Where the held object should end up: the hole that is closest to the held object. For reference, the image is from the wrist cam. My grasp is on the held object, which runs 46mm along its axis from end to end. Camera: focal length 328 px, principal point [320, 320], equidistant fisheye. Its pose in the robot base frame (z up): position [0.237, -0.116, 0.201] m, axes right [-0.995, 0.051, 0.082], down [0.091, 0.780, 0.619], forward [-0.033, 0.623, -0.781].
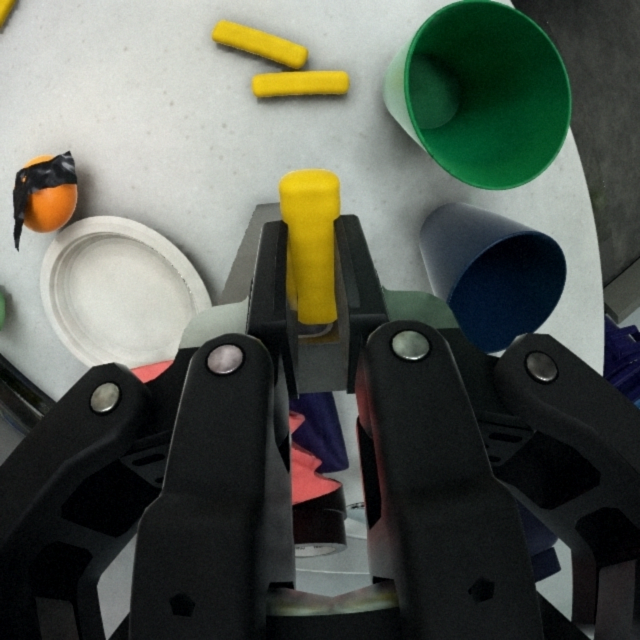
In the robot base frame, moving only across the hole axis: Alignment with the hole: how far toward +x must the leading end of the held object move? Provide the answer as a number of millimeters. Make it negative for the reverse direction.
4.9

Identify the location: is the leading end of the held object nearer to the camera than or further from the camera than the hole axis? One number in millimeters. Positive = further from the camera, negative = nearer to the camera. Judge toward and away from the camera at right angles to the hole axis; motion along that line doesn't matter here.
0.3

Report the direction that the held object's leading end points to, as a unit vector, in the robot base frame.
[0.00, 0.99, -0.14]

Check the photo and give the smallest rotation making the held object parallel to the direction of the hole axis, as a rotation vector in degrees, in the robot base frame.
[8, 0, 0]

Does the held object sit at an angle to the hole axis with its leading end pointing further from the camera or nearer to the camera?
further

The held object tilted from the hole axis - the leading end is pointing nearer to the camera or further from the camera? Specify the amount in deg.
further, 8 deg

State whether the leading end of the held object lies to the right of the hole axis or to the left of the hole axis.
right

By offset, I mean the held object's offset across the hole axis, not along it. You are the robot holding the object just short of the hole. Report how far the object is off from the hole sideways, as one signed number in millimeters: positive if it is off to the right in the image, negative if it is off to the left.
+4.9 mm

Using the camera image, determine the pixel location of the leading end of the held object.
[317, 317]

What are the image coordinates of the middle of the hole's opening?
[302, 322]

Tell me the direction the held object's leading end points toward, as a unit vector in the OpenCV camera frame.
[0.04, 0.69, 0.72]

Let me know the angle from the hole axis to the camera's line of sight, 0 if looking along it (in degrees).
51 deg

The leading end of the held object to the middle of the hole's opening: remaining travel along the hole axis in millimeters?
1.2 mm

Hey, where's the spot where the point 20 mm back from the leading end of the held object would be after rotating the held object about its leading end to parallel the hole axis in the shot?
[313, 258]

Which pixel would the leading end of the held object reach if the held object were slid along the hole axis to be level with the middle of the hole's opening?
[318, 320]
